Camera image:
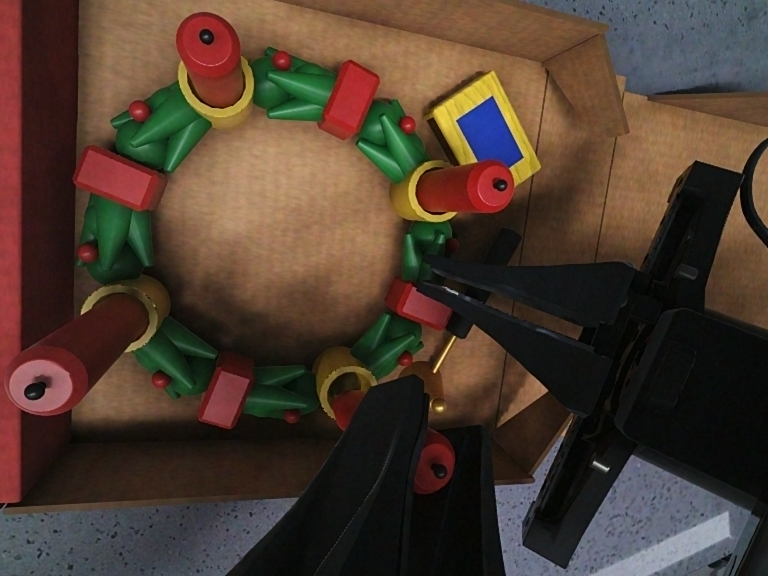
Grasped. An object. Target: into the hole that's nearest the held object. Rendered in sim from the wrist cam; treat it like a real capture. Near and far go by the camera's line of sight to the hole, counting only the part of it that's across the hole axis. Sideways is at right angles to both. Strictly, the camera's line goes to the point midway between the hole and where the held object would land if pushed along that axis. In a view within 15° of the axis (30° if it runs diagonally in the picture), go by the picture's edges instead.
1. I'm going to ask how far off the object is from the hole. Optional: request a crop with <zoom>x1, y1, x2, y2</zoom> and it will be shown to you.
<zoom>300, 330, 420, 450</zoom>
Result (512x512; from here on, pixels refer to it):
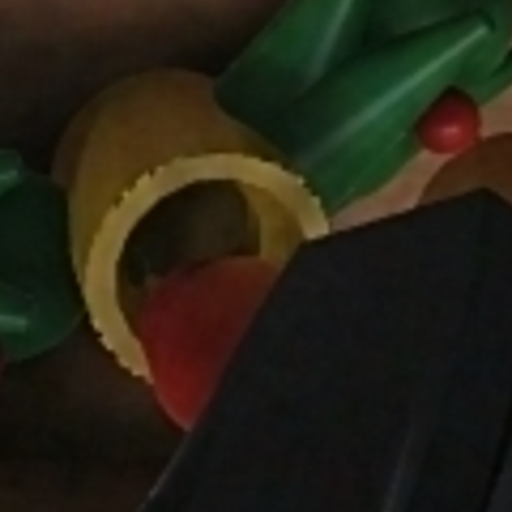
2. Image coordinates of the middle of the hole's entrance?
(213,273)
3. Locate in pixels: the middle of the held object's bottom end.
(198,321)
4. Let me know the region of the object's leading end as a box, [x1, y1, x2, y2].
[135, 255, 260, 388]
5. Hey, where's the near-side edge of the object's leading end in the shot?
(169,266)
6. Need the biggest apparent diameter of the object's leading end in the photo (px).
136
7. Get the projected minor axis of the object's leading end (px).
121
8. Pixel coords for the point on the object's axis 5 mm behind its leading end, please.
(216,334)
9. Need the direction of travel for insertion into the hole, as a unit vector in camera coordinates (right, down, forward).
[-0.27, -0.16, 0.95]
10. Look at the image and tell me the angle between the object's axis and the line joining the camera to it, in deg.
23
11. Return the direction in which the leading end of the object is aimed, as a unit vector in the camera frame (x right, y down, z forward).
[-0.39, 0.00, 0.92]
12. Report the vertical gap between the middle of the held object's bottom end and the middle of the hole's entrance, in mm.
3.7
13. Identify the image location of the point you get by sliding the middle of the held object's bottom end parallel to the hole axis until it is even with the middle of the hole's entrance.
(191,306)
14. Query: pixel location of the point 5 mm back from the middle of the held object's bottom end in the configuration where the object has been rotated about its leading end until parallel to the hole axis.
(209,344)
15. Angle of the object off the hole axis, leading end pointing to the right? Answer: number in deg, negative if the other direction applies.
-11
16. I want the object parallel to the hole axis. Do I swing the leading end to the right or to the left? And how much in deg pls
11° right
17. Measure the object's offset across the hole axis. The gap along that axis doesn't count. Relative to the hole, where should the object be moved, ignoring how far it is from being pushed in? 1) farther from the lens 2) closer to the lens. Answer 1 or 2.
2
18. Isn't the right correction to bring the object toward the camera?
Yes
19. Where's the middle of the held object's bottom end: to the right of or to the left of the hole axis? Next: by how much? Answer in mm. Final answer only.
3.2 mm left
